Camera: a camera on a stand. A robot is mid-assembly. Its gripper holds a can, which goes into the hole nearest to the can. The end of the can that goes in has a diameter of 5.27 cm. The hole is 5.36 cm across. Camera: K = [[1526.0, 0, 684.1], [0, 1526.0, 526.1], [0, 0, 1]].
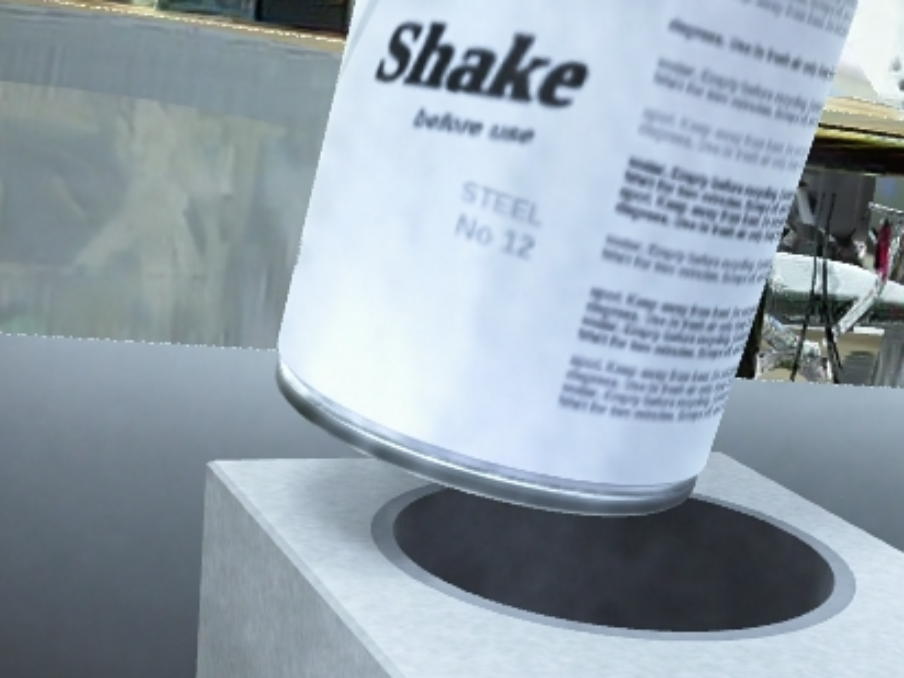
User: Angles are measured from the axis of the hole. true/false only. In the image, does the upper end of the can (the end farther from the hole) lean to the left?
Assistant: false
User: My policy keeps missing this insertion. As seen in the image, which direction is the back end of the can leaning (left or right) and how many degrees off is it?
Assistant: Right, 9.3 degrees
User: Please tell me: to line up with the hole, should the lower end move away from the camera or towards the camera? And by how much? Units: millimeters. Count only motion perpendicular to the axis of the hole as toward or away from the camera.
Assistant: towards, 4.9 mm
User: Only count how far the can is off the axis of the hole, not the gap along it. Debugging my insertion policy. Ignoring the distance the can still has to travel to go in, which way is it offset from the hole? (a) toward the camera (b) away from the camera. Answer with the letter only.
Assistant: b
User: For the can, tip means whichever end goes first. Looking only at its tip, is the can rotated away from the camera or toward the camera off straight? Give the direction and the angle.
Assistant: Away from the camera, 1.7°
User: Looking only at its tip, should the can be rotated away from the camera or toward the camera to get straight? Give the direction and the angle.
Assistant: Toward the camera, 1.7°
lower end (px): [489, 427]
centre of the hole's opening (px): [616, 546]
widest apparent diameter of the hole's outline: 444 px
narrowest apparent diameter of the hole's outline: 142 px
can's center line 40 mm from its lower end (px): [580, 101]
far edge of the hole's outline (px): [615, 484]
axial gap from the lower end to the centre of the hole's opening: 11.5 mm
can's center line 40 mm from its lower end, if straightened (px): [524, 88]
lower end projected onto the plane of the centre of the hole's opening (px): [479, 517]
